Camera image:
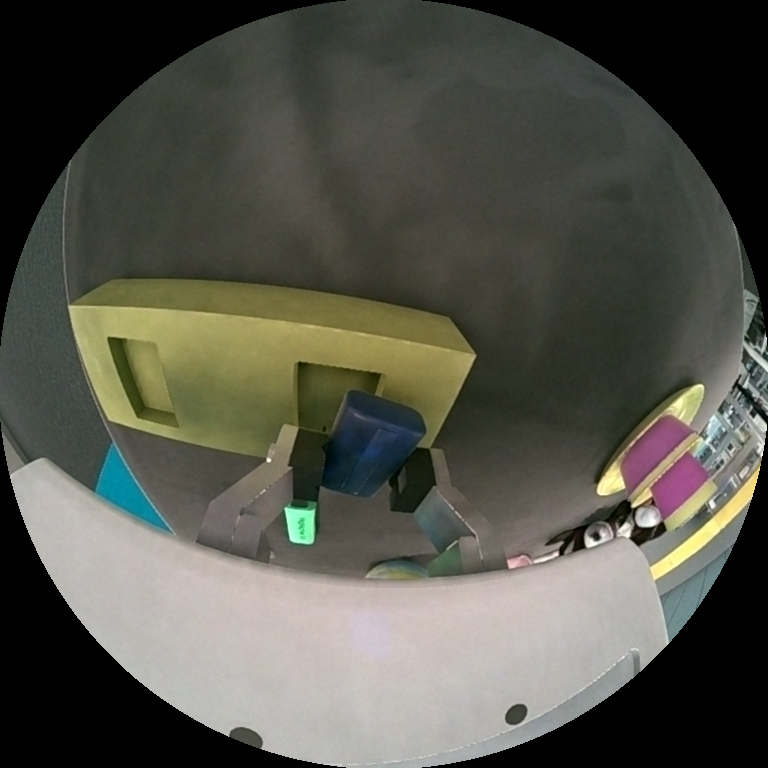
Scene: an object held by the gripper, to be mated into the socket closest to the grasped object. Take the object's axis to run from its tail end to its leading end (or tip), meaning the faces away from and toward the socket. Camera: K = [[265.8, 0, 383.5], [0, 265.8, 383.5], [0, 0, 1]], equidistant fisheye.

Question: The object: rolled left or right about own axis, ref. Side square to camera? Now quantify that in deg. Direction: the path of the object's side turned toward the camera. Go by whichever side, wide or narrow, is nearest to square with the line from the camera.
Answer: Right, 20°

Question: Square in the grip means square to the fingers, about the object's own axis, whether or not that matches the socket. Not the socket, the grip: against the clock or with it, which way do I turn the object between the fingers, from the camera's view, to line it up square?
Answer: against

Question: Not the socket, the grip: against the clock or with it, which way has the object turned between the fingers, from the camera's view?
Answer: with

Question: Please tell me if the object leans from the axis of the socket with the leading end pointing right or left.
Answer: Right

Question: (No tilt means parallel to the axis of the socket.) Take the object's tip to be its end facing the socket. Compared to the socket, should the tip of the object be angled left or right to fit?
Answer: Left.

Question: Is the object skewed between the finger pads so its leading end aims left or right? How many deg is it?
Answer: 0°

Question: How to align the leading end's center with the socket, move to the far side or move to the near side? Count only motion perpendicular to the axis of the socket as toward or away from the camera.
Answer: Near side

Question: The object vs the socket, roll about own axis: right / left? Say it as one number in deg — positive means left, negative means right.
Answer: -11

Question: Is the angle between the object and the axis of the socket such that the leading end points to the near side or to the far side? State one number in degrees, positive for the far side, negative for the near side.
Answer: 4

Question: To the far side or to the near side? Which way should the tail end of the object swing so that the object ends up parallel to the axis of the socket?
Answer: Far side
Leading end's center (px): (364, 437)
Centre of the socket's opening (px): (333, 417)
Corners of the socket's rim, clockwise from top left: (294, 360), (387, 374), (362, 457), (292, 449)
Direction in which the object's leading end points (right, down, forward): [-0.03, -0.54, 0.84]
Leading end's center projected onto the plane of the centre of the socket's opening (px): (363, 425)
